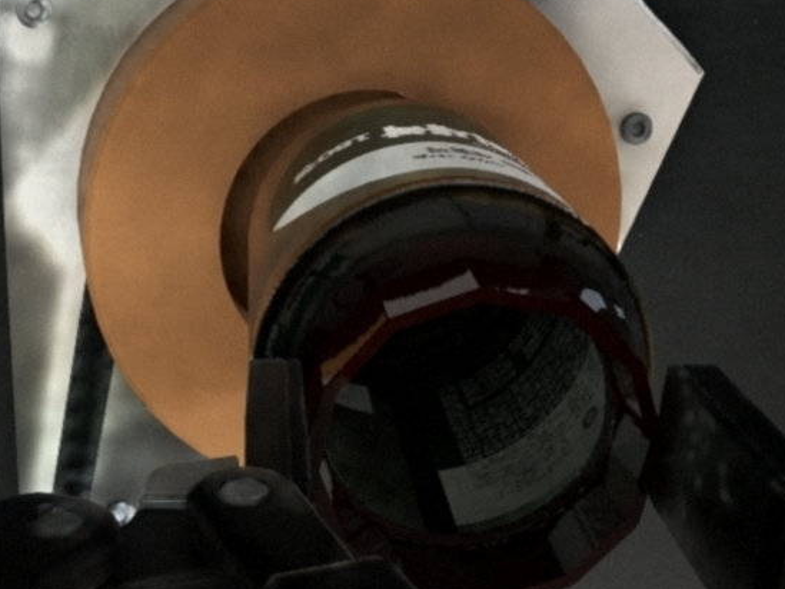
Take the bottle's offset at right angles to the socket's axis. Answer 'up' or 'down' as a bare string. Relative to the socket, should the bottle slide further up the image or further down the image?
down

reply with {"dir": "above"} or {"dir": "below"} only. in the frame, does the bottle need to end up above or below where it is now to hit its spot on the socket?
{"dir": "below"}

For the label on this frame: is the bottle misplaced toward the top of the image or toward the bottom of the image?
Top

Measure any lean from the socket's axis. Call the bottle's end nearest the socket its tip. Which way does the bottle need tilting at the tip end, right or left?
Left

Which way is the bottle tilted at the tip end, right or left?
Right

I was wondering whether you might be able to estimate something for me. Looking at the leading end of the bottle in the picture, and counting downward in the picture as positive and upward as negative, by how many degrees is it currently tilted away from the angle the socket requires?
-3°

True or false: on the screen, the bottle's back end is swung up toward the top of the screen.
False

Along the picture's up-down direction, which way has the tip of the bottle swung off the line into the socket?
Upward

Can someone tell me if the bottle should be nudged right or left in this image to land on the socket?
It should be nudged left.
